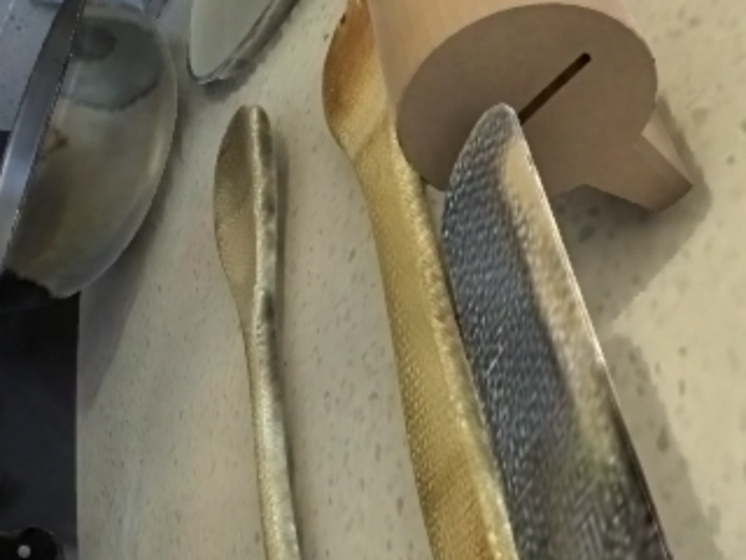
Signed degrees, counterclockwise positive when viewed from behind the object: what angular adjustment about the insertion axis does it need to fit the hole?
-16
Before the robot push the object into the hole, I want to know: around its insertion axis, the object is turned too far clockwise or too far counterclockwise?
Too far counterclockwise
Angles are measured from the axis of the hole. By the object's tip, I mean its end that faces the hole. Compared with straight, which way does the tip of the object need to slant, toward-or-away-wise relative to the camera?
Toward the camera
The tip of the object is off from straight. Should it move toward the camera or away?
toward
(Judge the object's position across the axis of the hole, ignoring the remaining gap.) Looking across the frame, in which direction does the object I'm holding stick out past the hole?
To the left.
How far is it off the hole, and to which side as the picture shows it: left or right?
11.4 mm to the left
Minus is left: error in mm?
-11.4 mm
